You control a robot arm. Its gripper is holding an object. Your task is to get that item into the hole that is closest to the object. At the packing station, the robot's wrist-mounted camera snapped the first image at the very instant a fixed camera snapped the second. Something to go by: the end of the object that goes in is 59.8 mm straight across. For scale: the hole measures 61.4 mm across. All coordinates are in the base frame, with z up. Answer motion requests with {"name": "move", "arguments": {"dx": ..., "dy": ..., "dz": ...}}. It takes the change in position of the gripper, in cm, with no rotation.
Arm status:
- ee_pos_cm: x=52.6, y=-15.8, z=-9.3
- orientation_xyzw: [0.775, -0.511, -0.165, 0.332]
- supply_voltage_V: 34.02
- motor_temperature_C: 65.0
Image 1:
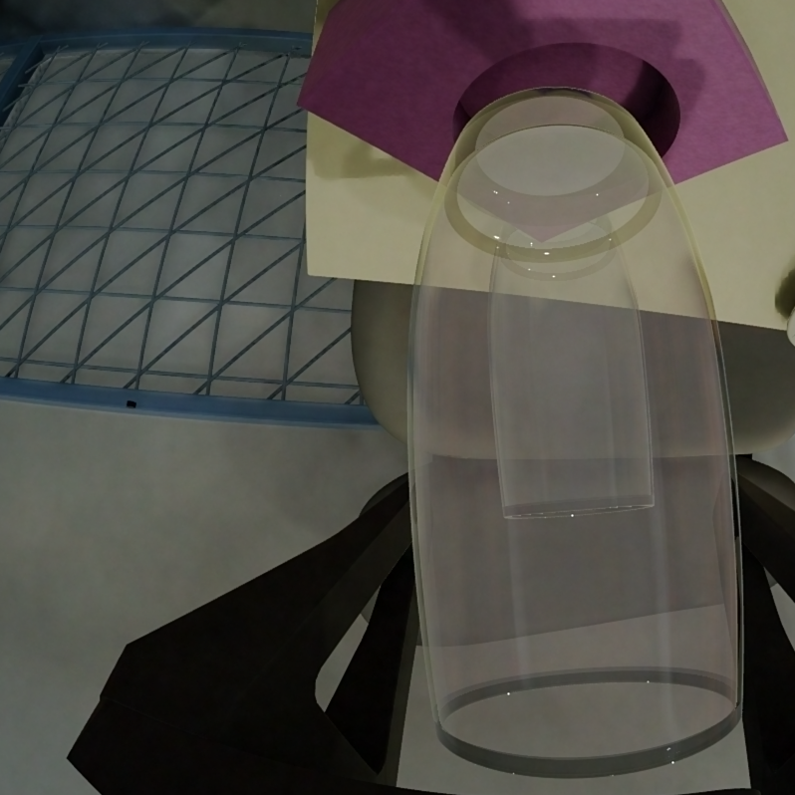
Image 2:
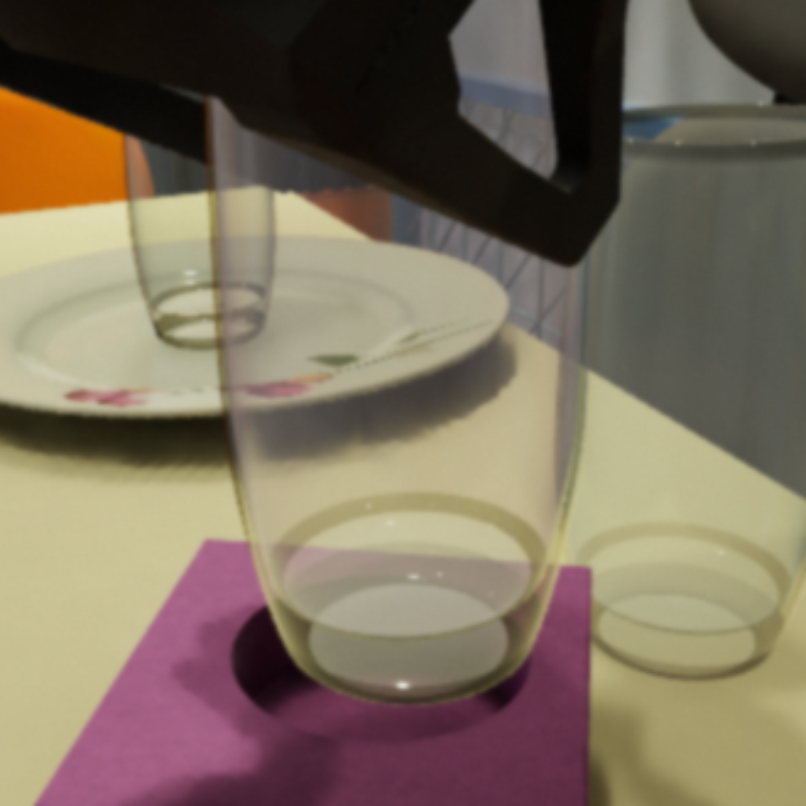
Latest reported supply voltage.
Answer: 34.02 V

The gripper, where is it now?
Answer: x=52.6, y=-15.8, z=-9.3

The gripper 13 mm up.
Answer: {"name": "move", "arguments": {"dx": 0.0, "dy": 0.0, "dz": 1.3}}

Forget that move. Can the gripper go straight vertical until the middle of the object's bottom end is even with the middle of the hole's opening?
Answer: {"name": "move", "arguments": {"dx": 0.0, "dy": 0.0, "dz": -0.4}}
